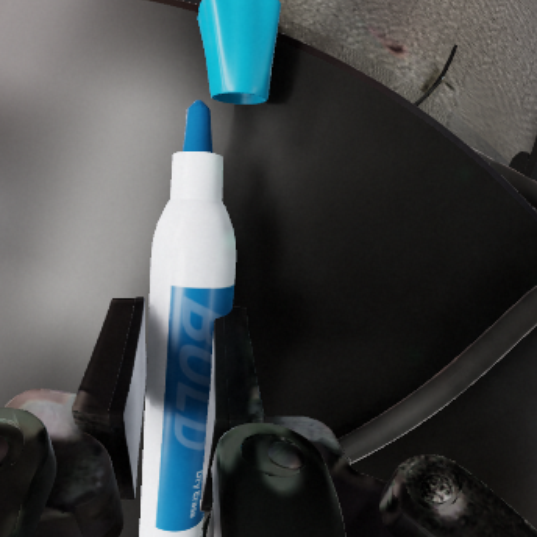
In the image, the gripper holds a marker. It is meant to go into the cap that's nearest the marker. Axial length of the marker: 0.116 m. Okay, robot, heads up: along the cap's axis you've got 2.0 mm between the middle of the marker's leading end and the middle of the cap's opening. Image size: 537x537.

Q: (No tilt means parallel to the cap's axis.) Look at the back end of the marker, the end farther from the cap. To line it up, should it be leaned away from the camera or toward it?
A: Away
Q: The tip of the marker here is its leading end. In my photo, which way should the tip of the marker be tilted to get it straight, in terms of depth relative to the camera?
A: Toward the camera
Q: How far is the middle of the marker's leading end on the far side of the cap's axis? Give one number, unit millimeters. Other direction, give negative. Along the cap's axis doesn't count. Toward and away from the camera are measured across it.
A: -5
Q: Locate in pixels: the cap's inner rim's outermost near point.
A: (240, 93)
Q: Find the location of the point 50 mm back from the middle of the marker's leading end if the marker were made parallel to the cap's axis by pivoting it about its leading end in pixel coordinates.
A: (192, 327)
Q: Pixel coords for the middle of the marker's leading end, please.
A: (199, 101)
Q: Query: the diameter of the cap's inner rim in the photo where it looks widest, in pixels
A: 51 px
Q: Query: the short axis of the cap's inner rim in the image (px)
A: 11 px
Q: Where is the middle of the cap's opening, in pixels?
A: (239, 98)
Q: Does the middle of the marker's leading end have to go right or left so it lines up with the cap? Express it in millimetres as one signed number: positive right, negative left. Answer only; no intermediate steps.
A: 8
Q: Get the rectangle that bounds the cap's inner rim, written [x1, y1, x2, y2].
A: [214, 92, 264, 103]
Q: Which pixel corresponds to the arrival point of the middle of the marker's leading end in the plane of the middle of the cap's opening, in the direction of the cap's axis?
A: (199, 92)
